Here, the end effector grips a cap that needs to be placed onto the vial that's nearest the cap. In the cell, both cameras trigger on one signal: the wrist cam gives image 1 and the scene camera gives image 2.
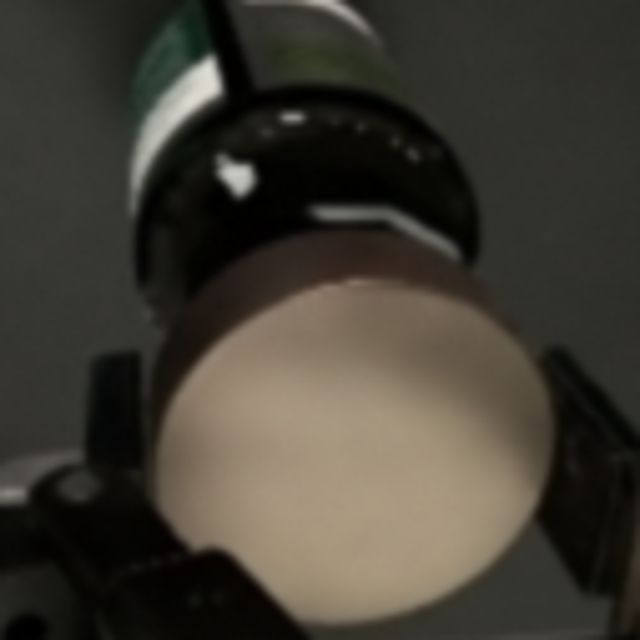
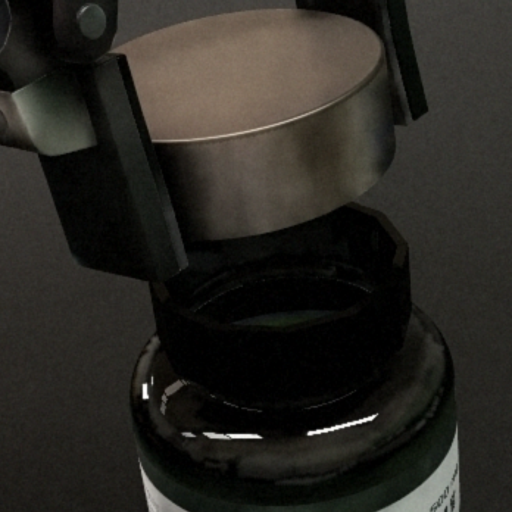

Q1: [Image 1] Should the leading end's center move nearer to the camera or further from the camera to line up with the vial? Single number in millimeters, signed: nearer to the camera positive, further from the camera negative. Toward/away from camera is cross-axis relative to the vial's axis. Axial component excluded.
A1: -3.4

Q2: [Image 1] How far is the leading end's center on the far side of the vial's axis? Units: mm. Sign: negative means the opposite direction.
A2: -3.4

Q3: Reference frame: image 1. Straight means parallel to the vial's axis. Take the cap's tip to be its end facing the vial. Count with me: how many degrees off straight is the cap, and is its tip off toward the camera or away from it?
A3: 5 degrees, away from the camera.

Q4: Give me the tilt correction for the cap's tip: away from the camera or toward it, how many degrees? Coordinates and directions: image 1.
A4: Toward the camera, 5°

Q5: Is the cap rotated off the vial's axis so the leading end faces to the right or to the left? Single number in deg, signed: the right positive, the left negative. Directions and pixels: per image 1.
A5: -1

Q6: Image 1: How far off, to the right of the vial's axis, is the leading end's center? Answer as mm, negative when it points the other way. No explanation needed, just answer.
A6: -2.7

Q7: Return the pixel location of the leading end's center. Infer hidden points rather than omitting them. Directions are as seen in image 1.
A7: (337, 401)

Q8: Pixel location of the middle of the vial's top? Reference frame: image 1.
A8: (337, 338)

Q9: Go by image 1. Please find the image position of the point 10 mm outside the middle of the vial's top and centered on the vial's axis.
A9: (347, 373)

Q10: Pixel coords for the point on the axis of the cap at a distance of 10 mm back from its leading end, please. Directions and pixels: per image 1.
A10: (349, 438)

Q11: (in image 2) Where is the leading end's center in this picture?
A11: (242, 164)

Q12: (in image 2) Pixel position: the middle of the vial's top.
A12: (277, 257)

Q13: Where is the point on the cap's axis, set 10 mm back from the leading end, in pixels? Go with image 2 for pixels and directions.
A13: (232, 112)

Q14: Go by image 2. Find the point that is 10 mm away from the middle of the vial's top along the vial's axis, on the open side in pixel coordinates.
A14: (272, 210)

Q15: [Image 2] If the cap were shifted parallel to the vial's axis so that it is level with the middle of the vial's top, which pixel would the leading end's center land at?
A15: (255, 262)

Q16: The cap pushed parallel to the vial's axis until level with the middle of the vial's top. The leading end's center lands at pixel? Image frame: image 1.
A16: (315, 326)

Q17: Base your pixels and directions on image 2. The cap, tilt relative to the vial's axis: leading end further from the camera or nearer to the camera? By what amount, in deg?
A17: 3 degrees nearer
